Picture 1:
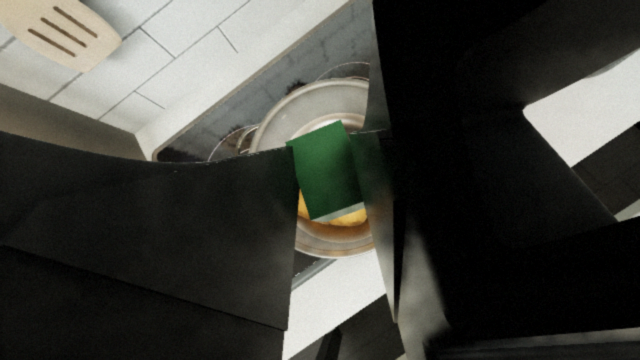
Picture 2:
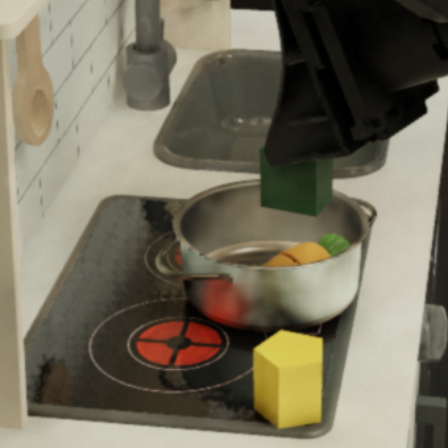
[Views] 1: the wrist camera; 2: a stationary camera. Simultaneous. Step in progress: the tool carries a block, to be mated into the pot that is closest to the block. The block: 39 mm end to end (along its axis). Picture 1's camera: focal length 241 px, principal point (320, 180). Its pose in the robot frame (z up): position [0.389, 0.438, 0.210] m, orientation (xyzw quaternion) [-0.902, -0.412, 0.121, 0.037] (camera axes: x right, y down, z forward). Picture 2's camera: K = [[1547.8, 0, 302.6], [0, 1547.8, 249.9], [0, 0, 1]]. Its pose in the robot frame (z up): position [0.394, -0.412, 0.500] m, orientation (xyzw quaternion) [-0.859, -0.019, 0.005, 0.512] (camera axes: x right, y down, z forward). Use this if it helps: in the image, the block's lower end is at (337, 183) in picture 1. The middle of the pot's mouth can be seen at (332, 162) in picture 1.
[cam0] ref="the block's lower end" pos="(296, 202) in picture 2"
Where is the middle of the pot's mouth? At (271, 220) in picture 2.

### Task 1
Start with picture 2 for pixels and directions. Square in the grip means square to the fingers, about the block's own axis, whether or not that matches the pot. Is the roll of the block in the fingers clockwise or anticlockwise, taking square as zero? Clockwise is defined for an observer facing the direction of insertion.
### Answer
Anticlockwise
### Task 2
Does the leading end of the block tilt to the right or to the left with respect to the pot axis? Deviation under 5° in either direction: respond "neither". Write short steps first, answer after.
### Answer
Leading end at (296, 202)
20 mm back along its center line: (296, 173)
If it were straight, that would be at (297, 173)
The difference has a component of 0.5 px to the left
At about 1.64 px/mm, that's 0.5 / 1.64 = 0.3 mm
Its back end leans asin(0.3 / 20) = 1° that way, so its leading end points to the right
Answer: neither
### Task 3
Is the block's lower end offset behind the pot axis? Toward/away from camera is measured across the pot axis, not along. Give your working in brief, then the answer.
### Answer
Picture 2: leading end at (296, 202), pot at (271, 220)
Picture 1: leading end at (337, 183), pot at (332, 162)
Let g be the gap along the axis, d the offset away from picture 2's camera, and s the offset to the right in picture 2
s ≈ 15.9 mm
In picture 2 it looks 11.1 mm out along the axis: 0.89 g + 0.46 d = 11.1
In picture 1 it looks -3.5 mm across the axis (right is positive): 0.97 d + 0.23 s = -3.5
Solving: g = 16.3 mm, d = -7.4 mm
Answer: No
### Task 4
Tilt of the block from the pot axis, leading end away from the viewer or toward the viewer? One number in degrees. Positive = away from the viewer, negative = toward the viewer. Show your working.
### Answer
If it were straight, the block would be seen about 63° from end-on
It's seen about 64° from end-on
Its back end leans 64 - 63 = 1° away from the viewer, so its leading end points toward the viewer
Answer: -1
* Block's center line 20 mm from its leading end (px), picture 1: (332, 177)
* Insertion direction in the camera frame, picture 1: [0.19, 0.17, 0.97]
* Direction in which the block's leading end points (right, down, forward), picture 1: [0.19, 0.18, 0.96]
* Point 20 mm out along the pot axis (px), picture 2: (271, 192)
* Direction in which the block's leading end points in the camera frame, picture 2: [0.01, 0.88, 0.47]
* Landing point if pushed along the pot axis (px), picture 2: (296, 226)
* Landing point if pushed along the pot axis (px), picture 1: (340, 187)
